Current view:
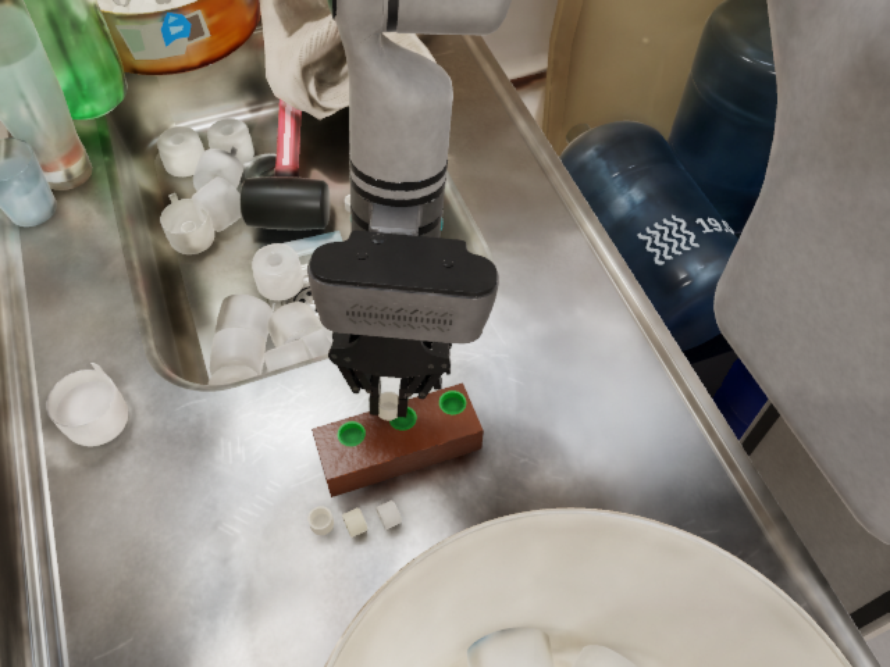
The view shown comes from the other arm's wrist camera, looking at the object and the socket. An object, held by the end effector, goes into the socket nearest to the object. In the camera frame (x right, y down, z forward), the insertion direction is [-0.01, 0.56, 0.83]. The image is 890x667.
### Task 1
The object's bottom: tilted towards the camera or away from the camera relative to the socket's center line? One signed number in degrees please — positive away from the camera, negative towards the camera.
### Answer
-6

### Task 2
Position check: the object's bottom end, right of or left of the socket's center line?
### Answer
Left

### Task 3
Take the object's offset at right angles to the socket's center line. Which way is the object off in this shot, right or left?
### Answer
It's off to the left.

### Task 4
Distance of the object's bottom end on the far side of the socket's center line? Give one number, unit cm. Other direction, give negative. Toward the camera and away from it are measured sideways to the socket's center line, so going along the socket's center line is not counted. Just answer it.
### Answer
0.2

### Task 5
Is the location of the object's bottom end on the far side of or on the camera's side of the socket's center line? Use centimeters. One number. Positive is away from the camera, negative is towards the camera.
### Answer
0.2

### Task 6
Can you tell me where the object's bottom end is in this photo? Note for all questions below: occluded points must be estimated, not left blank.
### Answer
(388, 411)

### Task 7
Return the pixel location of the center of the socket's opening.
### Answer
(402, 418)

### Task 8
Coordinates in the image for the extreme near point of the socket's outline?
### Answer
(403, 428)

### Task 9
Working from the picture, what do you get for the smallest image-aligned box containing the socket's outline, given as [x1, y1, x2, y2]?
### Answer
[390, 407, 414, 428]

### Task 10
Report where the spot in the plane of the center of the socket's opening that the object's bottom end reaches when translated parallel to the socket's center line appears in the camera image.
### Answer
(389, 417)

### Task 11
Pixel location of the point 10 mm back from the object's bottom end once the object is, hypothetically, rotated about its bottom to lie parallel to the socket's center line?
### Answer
(387, 405)

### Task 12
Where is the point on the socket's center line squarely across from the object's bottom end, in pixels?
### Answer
(402, 411)
